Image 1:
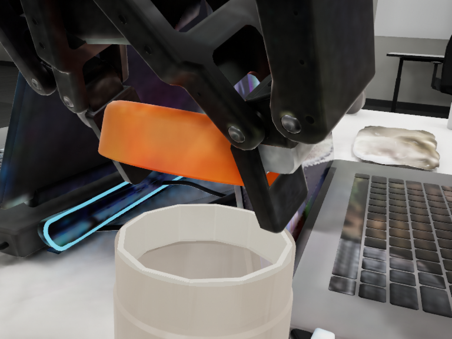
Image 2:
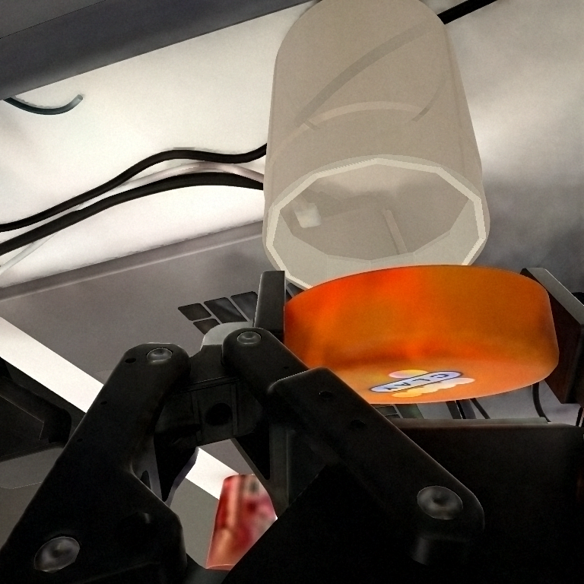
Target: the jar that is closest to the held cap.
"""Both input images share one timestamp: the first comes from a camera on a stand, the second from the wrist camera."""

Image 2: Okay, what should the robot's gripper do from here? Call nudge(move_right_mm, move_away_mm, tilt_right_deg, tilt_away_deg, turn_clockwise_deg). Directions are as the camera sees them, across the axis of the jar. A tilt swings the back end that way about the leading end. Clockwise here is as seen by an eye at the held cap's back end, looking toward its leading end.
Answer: nudge(-8.0, -4.3, 0, -15, 0)
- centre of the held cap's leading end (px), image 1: (196,168)
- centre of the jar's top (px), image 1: (205,236)
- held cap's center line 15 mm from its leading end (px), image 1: (203,128)
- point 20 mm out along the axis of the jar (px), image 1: (207,185)
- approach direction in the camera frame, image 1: [-0.05, 0.95, 0.30]
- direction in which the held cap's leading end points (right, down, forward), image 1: [-0.18, 0.98, 0.08]
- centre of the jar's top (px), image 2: (373,241)
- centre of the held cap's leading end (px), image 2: (408,315)
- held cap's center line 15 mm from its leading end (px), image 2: (412,368)
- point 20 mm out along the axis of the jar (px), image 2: (377,296)
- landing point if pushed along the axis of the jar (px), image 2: (401,248)
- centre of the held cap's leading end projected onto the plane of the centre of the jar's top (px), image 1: (194,226)
